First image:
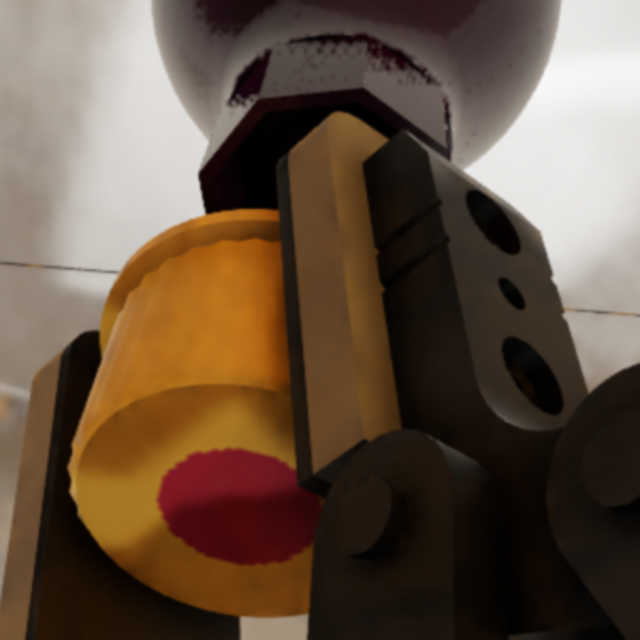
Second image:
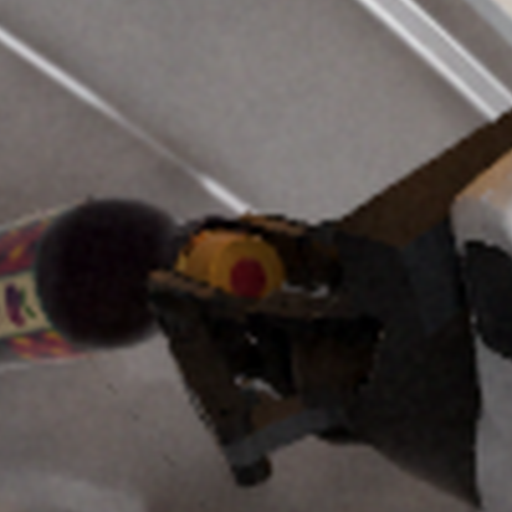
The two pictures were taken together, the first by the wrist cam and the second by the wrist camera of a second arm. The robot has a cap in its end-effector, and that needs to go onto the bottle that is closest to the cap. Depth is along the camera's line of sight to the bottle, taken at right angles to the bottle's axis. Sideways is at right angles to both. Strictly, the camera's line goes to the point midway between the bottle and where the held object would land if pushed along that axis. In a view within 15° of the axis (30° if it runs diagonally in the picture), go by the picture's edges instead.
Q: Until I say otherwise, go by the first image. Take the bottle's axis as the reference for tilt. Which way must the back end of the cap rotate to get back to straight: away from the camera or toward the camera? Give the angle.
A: Toward the camera, 9°

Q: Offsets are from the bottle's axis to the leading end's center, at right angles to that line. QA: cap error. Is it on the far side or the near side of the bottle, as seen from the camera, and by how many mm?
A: Far side, 12.1 mm

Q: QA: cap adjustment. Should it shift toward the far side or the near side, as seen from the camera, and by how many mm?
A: Near side, 12.1 mm

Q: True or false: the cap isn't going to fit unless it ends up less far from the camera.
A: True

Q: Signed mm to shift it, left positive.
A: -3.5 mm

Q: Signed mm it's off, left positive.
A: 3.5 mm

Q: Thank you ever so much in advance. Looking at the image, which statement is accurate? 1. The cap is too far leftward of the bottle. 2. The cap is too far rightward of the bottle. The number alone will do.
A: 1
